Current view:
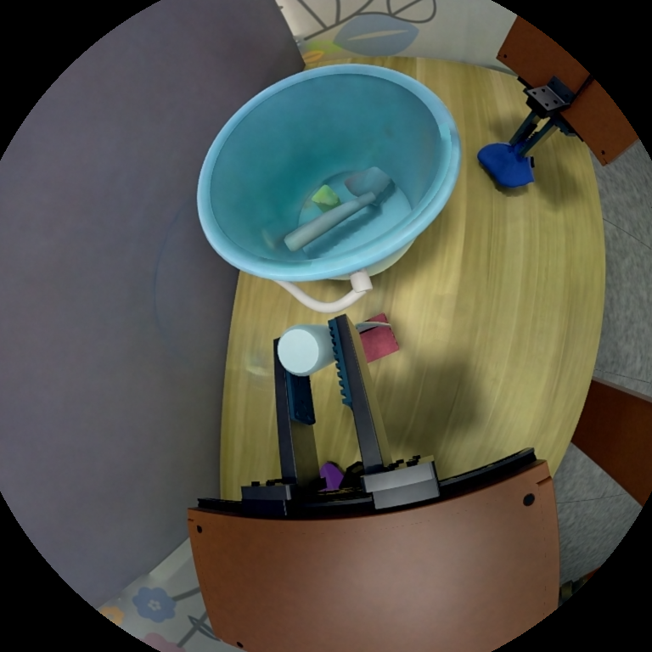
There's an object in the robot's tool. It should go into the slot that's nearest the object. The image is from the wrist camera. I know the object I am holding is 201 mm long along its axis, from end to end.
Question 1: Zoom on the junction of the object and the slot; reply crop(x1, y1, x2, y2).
crop(310, 280, 410, 380)
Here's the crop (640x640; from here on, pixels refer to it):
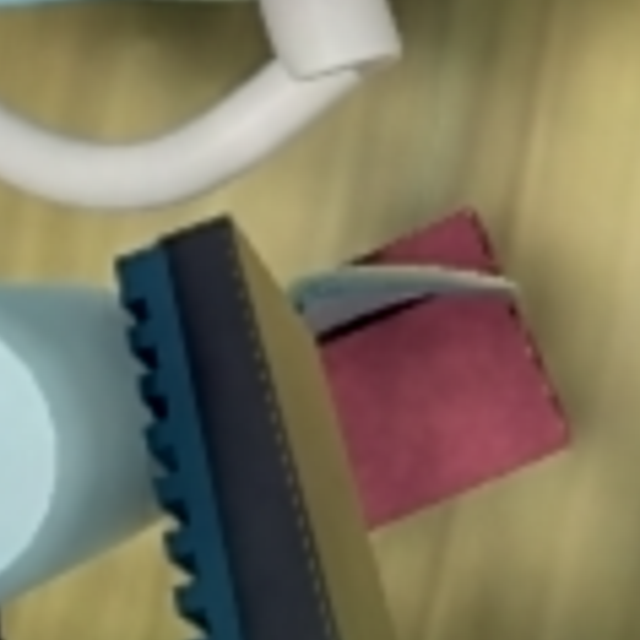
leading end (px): (332, 322)
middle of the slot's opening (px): (324, 326)
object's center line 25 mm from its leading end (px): (311, 324)
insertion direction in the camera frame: [0.29, -0.03, 0.96]
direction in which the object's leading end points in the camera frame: [0.28, 0.00, 0.96]

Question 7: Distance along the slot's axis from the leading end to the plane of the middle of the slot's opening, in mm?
Hard to tell when looking along the axis: probably 0 to 21 mm. A side view would help.
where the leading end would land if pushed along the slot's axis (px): (333, 322)
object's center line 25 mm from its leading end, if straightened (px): (311, 330)

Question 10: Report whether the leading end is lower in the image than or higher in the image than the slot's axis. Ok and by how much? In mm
higher, 0.7 mm

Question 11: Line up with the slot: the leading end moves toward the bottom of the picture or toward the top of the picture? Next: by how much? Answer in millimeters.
down, 0.7 mm

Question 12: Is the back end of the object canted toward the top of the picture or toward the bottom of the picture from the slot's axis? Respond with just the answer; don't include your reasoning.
up

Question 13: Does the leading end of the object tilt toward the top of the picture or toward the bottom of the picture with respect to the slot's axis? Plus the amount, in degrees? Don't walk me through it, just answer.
down, 2°
